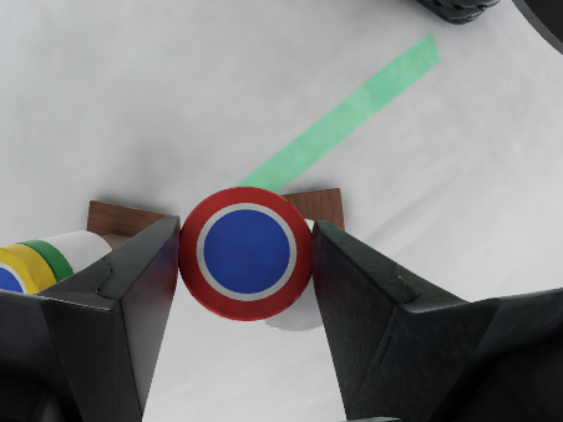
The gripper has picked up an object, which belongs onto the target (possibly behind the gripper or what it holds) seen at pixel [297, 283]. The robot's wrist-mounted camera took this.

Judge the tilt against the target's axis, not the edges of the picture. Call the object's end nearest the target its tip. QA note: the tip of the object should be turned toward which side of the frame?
Right

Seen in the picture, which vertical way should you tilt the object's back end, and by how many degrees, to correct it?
Down, 23°

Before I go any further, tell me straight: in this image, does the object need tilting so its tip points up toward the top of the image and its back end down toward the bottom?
Yes

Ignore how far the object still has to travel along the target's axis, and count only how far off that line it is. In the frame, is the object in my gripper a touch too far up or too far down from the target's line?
up

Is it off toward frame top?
Yes

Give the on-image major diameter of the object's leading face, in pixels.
125 px

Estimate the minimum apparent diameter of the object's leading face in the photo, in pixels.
121 px

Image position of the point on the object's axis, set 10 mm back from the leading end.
(246, 252)

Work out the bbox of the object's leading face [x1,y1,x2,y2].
[180, 200, 305, 322]

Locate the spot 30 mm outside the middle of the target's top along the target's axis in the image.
(297, 310)

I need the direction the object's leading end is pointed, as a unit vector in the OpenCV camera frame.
[-0.01, 0.38, 0.93]

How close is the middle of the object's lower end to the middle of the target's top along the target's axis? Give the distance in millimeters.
15.8 mm

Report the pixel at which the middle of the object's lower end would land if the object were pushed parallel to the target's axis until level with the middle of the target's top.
(249, 250)
